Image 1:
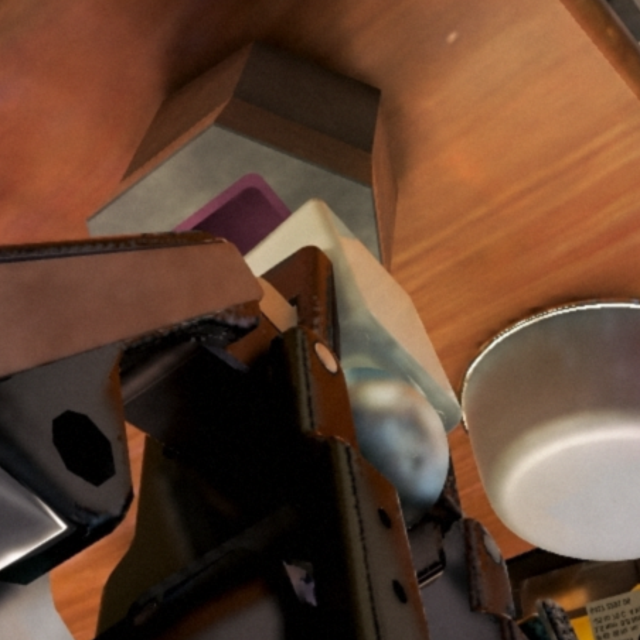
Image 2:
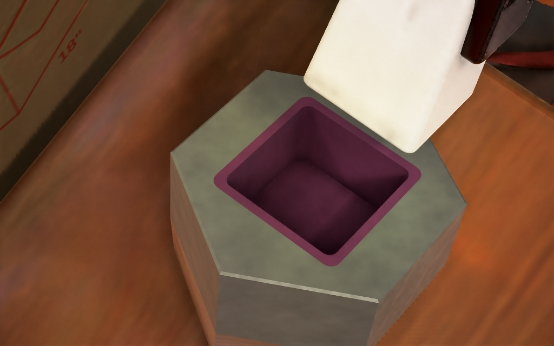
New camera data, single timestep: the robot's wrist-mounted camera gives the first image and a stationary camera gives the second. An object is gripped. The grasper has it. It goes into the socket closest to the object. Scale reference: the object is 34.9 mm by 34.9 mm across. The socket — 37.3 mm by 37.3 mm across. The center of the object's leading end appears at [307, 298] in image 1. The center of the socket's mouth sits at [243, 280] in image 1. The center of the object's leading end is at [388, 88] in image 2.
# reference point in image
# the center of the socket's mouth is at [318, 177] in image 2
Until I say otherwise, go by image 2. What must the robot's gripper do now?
Tilt the object's rear end 8 deg left and 7 deg closer to the camera, pivoting on its leading end. Turn it 2 deg clockwise, as seen from its rear end. Move the object 14 mm left and 14 mm closer to the camera. Then guide it straight in.
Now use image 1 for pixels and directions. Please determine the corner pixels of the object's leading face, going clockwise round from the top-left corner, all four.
[195, 296], [315, 192], [413, 299], [300, 397]
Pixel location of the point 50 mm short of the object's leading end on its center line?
[344, 401]
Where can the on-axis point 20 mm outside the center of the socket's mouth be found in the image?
[232, 314]
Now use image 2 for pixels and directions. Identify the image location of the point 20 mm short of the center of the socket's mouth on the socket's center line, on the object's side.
[326, 131]
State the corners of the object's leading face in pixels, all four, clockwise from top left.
[298, 82], [369, 24], [473, 94], [409, 158]
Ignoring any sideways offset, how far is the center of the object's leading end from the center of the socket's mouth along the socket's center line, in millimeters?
26 mm
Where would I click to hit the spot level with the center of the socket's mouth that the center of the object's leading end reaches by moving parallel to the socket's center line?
[374, 148]
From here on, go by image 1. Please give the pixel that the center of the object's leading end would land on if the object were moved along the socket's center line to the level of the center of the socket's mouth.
[313, 256]
